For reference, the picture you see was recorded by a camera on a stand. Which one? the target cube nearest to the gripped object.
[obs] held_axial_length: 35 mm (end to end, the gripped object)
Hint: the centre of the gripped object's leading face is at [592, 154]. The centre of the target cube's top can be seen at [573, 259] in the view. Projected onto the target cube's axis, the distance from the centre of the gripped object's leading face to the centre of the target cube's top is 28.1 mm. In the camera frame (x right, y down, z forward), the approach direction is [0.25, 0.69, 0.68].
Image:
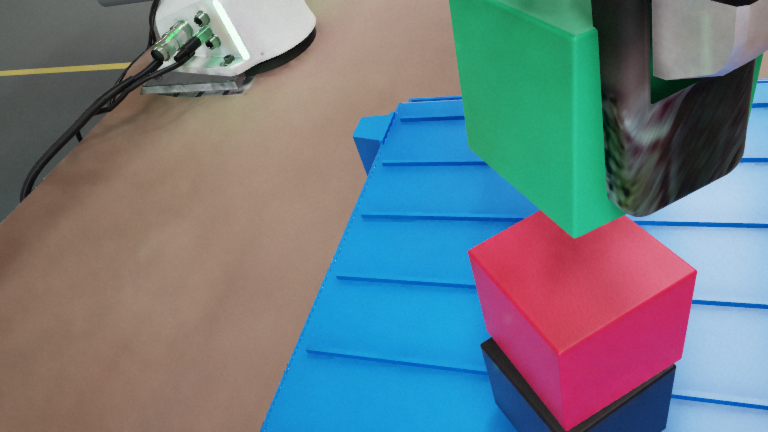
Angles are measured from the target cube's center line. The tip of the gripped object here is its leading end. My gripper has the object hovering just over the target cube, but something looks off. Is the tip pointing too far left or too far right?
Too far left.

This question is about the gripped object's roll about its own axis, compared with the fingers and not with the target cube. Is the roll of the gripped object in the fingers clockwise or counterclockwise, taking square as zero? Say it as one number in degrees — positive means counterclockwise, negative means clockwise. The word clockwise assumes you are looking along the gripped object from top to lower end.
-1

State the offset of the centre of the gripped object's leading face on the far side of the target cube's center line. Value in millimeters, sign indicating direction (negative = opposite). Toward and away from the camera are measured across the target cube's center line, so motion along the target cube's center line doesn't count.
3.1

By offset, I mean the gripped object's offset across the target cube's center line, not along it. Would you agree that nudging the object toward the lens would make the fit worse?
No

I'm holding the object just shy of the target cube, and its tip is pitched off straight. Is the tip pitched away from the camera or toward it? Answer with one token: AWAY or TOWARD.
TOWARD

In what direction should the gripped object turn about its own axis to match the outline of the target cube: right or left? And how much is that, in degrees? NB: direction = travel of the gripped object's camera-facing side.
1° right

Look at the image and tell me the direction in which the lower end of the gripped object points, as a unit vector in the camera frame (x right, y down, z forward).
[0.20, 0.76, 0.62]

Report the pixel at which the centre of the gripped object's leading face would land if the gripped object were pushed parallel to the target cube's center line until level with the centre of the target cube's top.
[593, 248]
